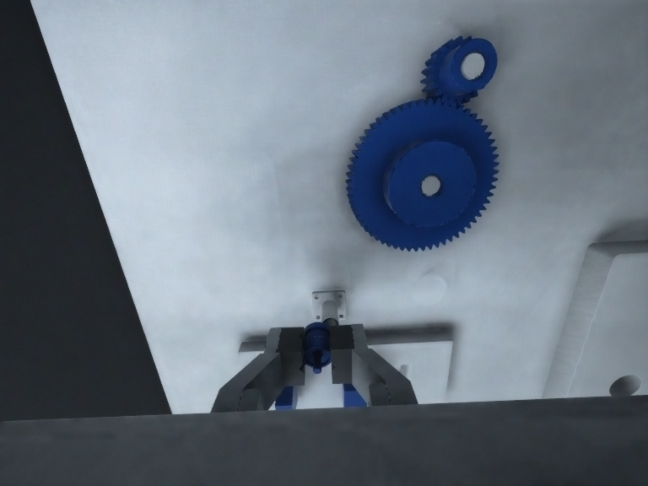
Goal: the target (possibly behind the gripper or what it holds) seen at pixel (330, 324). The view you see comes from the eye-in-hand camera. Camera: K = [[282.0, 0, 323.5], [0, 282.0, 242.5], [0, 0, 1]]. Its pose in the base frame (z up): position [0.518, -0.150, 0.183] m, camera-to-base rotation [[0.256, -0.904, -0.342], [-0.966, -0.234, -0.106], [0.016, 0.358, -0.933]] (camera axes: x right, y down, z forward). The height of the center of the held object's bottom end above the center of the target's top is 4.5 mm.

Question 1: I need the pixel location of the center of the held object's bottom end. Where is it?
[317, 333]

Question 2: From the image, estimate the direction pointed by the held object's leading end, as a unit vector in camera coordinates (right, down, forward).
[-0.01, -0.39, 0.92]

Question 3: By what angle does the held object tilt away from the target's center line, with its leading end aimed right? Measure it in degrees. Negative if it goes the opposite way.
0

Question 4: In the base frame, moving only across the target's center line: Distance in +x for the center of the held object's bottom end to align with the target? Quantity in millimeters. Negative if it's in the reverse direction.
+2.9

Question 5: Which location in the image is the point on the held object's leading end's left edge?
[303, 333]

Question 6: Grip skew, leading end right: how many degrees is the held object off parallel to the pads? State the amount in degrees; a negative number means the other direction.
0

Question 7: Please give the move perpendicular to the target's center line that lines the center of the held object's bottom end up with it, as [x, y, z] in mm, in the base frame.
[2.9, -5.3, 0.0]

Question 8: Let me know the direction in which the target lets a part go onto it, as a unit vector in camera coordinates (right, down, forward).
[-0.02, -0.36, 0.93]

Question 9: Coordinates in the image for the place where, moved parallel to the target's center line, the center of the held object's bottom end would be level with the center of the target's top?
[317, 327]

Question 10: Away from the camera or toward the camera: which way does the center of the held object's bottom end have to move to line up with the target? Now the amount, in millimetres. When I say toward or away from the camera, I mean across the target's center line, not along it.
toward, 1.3 mm

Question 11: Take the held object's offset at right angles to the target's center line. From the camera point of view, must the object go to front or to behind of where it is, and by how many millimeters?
To front, 1.3 mm

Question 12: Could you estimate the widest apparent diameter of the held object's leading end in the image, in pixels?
30 px

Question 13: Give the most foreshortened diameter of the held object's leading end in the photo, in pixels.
24 px

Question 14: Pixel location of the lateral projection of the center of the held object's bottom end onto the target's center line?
[330, 330]

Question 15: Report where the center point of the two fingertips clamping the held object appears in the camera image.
[317, 335]

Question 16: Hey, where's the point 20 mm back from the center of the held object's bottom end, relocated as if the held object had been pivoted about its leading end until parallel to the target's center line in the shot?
[317, 366]

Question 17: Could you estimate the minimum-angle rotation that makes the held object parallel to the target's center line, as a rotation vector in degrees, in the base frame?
[0, 2, 0]

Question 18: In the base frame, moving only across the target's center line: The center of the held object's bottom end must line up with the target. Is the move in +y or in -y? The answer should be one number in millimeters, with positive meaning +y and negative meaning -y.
-5.3

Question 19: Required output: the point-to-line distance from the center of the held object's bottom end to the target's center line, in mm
6.0 mm

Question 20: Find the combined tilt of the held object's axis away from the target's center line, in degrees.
2 degrees
